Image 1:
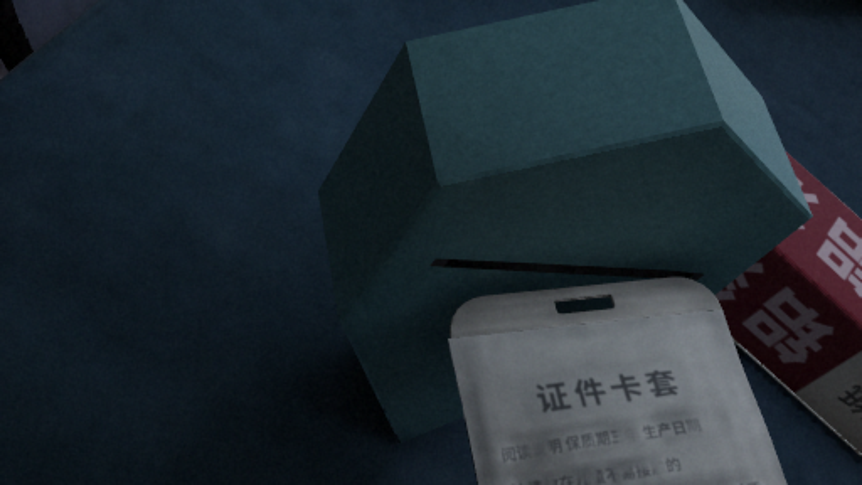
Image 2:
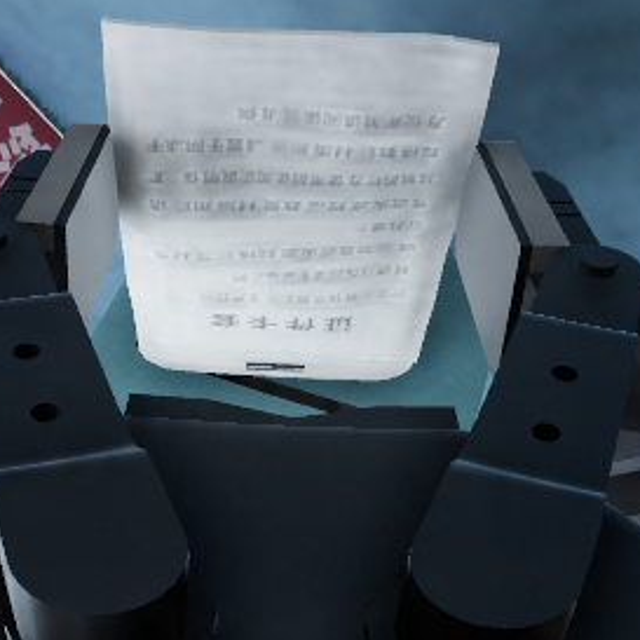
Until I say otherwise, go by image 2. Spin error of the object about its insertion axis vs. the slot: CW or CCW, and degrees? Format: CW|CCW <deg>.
CCW 18

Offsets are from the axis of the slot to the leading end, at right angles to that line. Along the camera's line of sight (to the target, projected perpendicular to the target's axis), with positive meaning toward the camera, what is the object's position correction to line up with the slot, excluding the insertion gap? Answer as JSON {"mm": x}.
{"mm": 2}

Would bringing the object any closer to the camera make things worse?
No

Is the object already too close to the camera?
No
